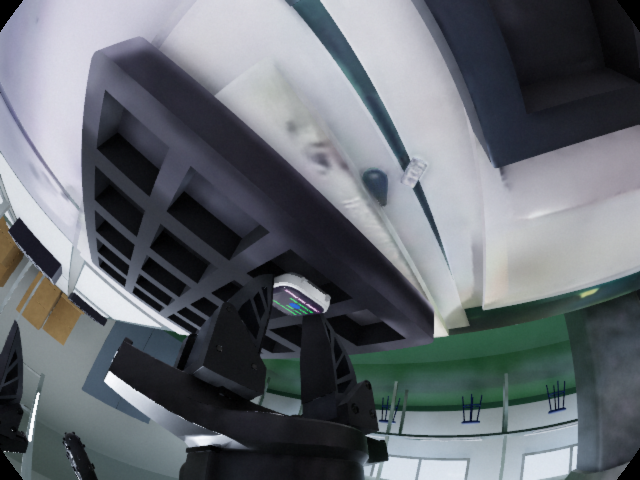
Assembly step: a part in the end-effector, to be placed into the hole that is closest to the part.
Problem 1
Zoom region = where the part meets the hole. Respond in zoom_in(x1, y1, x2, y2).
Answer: zoom_in(250, 170, 420, 340)
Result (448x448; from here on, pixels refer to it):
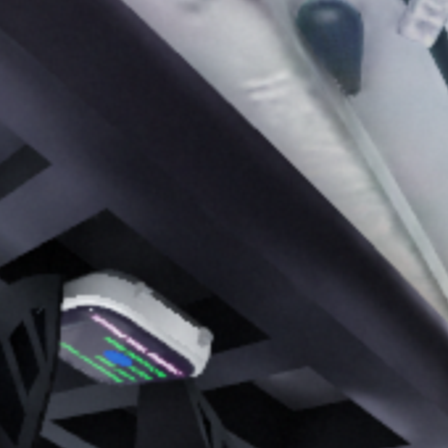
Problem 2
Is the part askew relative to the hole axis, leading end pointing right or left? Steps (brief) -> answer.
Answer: Leading end at [121, 311]
10 mm back along its center line: [107, 345]
If it were straight, that would be at [109, 344]
The difference has a component of 1.8 px left
At about 4.1 px/mm, that's 1.8 / 4.1 = 0.4 mm
Its back end leans asin(0.4 / 10) = 2° that way, so its leading end points right
So: Right
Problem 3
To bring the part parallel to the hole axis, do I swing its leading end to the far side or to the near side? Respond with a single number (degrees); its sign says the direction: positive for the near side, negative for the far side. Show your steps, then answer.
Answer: If it were straight, the part would be seen about 61° from end-on
It's seen about 66° from end-on
Its back end leans 66 - 61 = 5° to the far side, so its leading end points to the near side
So: -5
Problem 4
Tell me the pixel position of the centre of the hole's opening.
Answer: [125, 305]
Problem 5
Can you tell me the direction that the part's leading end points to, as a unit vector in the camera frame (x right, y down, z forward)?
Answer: [0.31, -0.75, 0.58]
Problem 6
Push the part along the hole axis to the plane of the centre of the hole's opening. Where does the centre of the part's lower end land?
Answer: [126, 298]
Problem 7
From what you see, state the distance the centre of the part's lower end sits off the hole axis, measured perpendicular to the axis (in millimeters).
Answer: 3.5 mm
